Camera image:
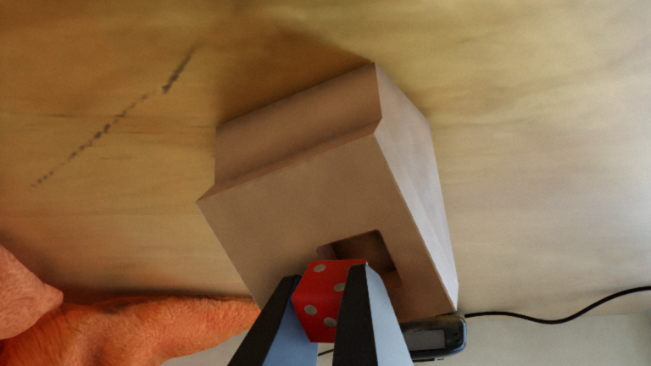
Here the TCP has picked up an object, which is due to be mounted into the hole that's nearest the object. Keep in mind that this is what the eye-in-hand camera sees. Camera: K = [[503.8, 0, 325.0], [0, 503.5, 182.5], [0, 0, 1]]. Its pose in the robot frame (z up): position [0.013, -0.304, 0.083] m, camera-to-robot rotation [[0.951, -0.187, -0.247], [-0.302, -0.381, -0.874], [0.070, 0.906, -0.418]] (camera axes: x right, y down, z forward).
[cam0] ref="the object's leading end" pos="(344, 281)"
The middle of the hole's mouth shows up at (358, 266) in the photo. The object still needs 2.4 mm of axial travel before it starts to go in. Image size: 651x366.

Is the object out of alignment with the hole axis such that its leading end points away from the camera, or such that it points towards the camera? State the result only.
towards

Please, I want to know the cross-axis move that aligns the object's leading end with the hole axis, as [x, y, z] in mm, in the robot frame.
[4.1, 2.2, -1.4]

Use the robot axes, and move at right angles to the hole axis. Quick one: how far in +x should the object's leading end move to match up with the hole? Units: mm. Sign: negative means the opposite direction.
4

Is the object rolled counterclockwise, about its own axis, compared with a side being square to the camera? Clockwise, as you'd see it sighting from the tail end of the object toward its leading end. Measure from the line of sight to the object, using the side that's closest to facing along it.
yes

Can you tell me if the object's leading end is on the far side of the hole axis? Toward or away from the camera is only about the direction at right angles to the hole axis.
yes

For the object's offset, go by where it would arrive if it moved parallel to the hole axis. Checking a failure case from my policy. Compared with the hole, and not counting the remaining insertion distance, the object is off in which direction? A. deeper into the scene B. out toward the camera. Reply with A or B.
A

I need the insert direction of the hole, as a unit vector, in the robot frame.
[0.12, -0.68, -0.72]

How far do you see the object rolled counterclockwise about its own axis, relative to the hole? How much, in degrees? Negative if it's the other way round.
-13

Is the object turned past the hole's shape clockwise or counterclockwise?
clockwise

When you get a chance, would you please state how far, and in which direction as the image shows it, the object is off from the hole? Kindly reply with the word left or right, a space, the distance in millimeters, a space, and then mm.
left 2 mm

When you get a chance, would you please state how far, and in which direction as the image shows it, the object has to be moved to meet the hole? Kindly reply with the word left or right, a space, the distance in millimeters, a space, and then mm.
right 2 mm
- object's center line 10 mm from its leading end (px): (333, 307)
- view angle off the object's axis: 43°
